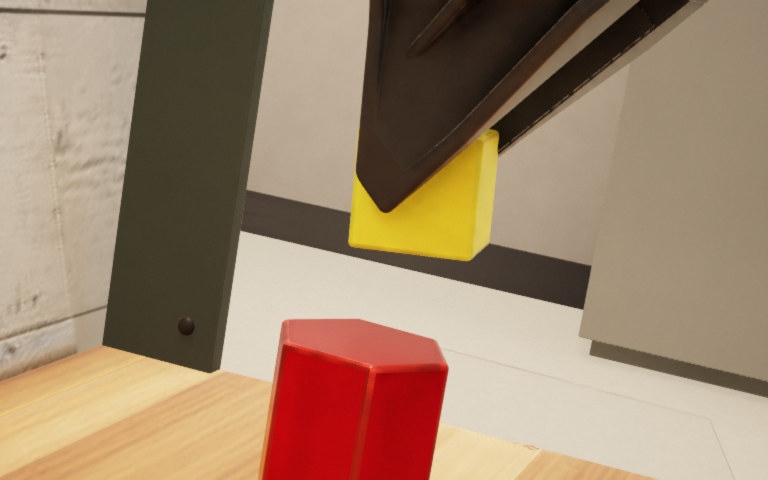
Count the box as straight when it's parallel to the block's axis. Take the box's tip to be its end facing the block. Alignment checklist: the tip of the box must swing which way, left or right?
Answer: left
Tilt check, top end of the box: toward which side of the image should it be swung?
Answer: Right
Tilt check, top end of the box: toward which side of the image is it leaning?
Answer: Left
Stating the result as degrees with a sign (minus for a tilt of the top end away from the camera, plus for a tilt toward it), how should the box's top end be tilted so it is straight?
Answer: +2°
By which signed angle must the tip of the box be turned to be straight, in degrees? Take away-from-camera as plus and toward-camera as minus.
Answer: +2°
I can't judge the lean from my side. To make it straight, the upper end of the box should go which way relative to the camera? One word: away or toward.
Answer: toward
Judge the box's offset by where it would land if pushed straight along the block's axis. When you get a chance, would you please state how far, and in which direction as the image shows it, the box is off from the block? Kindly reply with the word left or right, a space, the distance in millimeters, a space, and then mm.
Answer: right 9.5 mm
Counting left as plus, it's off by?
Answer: -9.5 mm
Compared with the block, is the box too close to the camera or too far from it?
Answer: Too far
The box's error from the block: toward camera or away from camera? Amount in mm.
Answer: Away from camera, 24.5 mm.
